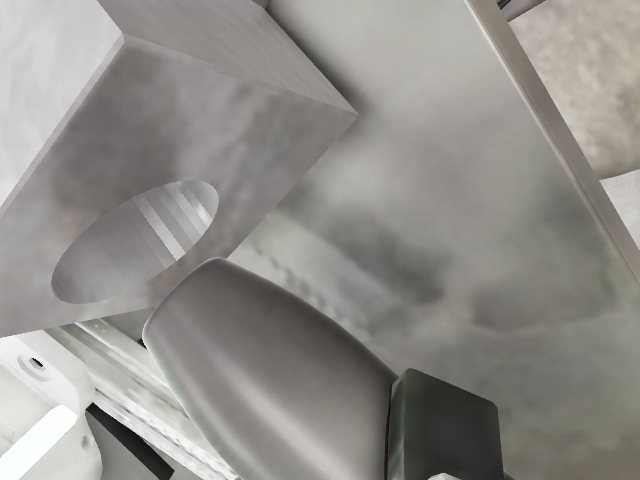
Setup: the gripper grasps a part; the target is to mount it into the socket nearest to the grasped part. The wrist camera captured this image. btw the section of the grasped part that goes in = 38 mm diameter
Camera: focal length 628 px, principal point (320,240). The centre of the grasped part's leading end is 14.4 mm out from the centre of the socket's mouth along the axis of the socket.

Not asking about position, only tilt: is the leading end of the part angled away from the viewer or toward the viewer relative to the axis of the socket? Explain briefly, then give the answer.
If it were straight, the part would be seen about 71° from end-on
It's seen about 79° from end-on
Its back end leans 79 - 71 = 8° away from the viewer, so its leading end points toward the viewer
Answer: Toward
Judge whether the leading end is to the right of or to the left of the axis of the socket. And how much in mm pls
0.5 mm right
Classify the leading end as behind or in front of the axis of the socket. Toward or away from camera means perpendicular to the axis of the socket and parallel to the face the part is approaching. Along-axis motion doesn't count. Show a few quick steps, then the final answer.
Leading end at (179,294), socket at (140,244)
Gap along the axis ≈ 14.4 mm
Pushed straight in, it lands at (145,246)
Its miss has a component of 4.0 px away from the viewer
Scale that way ≈ 1.82 px/mm
Offset = 4.0 / 1.82 = 2.2 mm
Answer: Behind
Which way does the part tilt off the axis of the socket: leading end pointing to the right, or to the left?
Left
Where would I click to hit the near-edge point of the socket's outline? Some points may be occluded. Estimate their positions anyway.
(114,207)
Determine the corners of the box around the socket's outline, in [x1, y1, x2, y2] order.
[51, 180, 218, 303]
